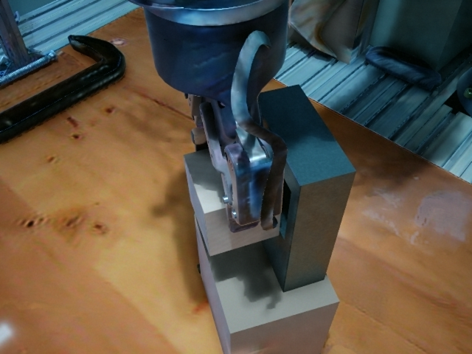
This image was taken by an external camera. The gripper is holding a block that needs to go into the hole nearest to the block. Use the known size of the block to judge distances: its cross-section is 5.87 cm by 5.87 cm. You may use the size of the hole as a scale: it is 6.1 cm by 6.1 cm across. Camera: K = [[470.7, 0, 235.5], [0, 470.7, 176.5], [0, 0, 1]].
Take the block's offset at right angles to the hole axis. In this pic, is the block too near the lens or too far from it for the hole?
Too far
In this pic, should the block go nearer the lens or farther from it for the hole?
Nearer
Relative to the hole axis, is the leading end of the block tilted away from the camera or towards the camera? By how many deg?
1° towards
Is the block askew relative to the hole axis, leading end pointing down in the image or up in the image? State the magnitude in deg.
1° up
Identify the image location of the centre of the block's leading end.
(267, 186)
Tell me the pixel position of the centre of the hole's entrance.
(272, 187)
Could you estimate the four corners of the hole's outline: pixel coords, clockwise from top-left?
(260, 133), (291, 191), (284, 240), (257, 183)
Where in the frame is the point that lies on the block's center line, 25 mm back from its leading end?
(237, 194)
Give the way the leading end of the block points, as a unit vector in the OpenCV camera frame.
[0.95, -0.26, 0.19]
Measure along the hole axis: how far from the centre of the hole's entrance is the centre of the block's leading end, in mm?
1.3 mm
